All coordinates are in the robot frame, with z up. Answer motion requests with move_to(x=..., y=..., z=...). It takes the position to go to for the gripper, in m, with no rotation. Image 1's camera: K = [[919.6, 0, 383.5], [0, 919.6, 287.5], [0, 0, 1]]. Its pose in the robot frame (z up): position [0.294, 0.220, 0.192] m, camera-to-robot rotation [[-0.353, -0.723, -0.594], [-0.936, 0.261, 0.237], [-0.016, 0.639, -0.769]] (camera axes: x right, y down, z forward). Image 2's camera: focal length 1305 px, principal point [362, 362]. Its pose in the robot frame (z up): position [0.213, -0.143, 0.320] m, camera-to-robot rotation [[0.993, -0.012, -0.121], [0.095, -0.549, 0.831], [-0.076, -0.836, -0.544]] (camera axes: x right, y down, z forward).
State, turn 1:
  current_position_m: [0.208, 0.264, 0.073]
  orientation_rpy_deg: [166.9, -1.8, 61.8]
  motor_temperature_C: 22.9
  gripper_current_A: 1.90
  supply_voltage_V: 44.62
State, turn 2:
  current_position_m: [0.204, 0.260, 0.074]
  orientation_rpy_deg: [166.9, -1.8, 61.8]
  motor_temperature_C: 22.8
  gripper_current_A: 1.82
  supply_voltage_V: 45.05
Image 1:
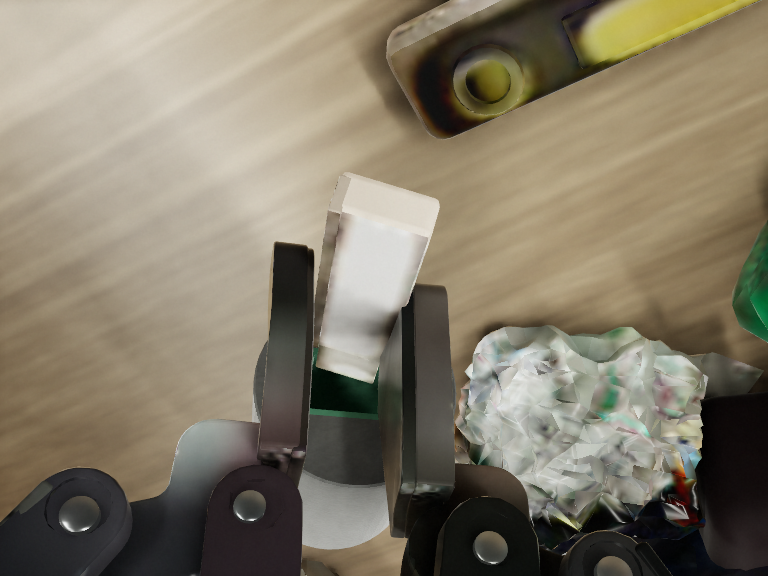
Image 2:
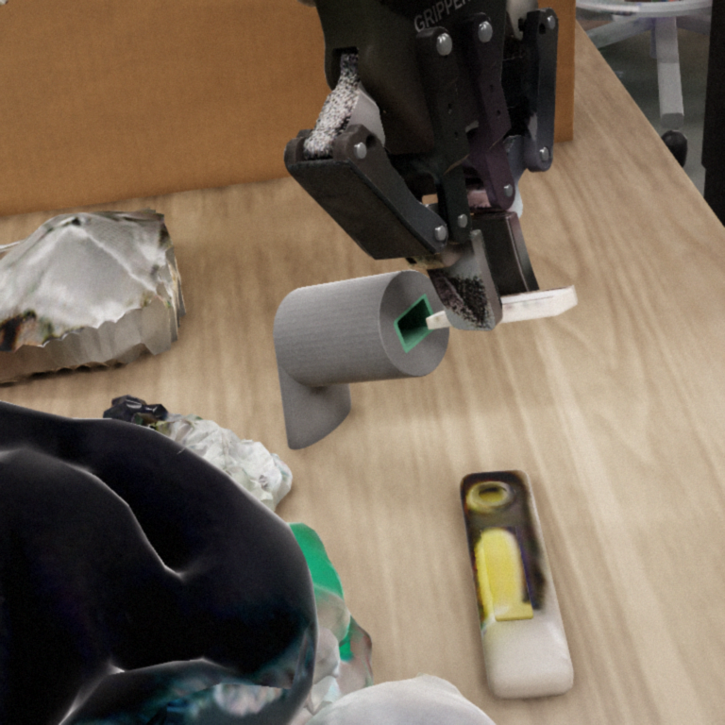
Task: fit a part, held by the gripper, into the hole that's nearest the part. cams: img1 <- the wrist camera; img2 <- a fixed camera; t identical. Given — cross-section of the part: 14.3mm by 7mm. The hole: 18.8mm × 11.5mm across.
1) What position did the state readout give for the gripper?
[0.204, 0.260, 0.074]

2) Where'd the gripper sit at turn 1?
[0.208, 0.264, 0.073]
